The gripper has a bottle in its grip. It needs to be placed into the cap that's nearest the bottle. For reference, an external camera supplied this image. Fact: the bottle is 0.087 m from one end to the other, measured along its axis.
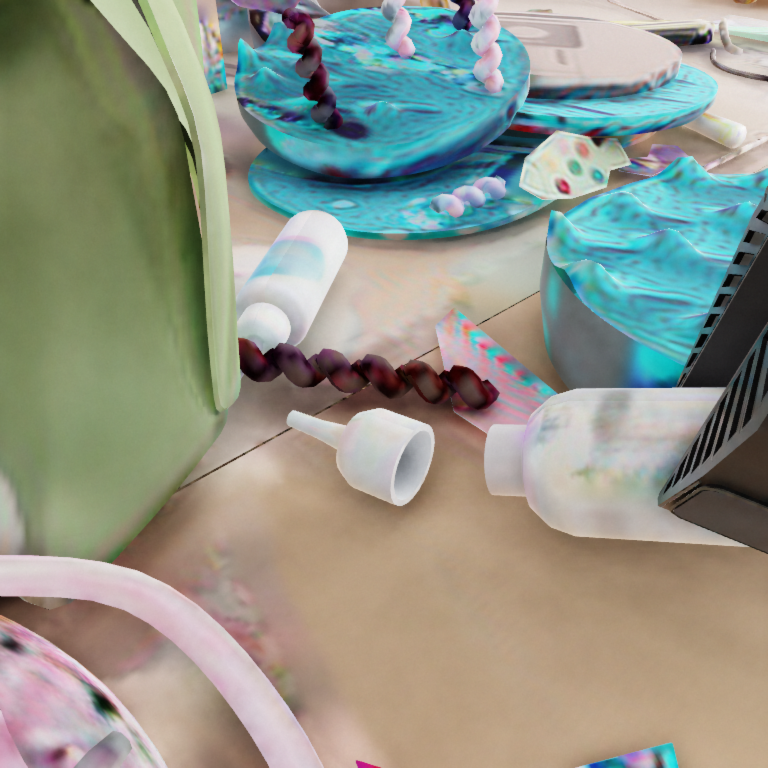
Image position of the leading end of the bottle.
[494, 459]
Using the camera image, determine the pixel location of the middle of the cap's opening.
[413, 465]
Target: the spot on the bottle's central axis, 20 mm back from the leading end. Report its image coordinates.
[586, 462]
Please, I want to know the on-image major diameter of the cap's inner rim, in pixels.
73 px
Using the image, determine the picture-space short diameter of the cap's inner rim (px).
28 px
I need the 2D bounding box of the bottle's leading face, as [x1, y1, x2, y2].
[484, 424, 503, 495]
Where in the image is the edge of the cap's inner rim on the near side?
[399, 460]
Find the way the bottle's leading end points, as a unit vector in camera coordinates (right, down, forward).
[-0.92, 0.01, 0.40]
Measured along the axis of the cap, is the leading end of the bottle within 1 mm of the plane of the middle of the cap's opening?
No
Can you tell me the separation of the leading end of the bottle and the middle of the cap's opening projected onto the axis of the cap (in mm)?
18 mm
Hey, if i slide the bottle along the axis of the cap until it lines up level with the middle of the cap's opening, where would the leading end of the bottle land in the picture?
[424, 434]
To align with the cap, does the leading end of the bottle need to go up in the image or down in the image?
Down
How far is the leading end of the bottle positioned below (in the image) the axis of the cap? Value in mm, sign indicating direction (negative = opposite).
-8
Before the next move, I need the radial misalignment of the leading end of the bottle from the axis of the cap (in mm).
8 mm
